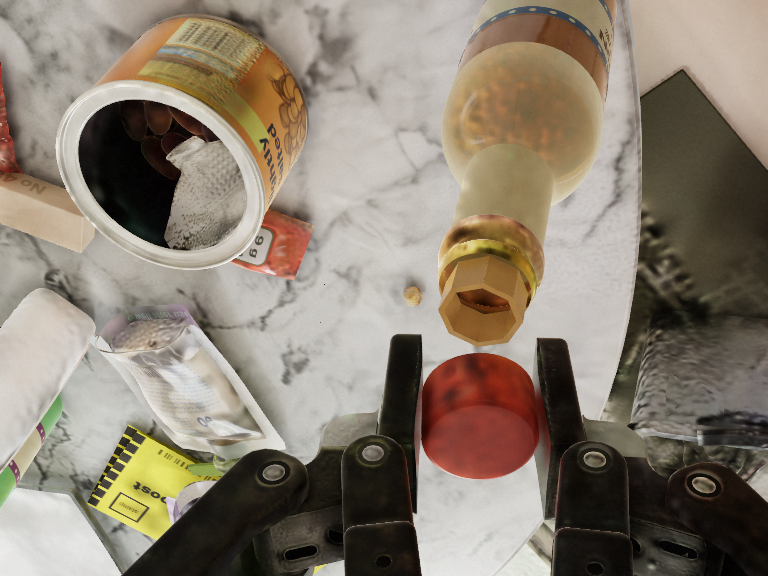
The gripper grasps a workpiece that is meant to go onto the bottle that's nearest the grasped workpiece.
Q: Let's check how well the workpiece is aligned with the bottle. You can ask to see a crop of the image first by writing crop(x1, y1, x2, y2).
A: crop(330, 240, 570, 480)
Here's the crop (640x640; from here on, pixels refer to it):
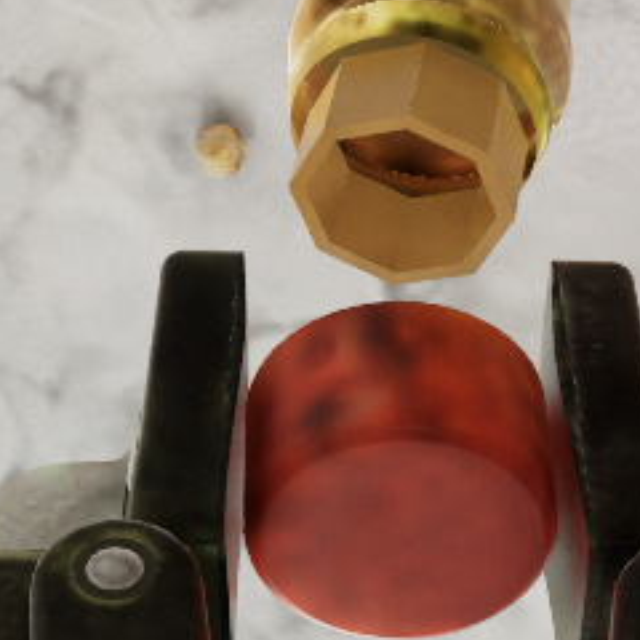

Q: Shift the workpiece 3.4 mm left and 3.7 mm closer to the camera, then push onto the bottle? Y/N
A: No. Swing the workpiece's back end 11° left and 3° farther from the camera, pivoting on its leading end. Then make that move, and slide it straight on.

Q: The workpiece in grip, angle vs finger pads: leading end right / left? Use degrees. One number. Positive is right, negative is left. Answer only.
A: -2
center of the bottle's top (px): (400, 202)
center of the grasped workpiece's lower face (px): (394, 412)
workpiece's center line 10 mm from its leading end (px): (401, 503)
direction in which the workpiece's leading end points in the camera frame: [0.03, -0.62, 0.78]
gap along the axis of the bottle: 20.7 mm
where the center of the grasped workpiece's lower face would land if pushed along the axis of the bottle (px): (431, 242)
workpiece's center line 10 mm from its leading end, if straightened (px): (374, 504)
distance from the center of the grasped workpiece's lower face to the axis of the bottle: 5.1 mm
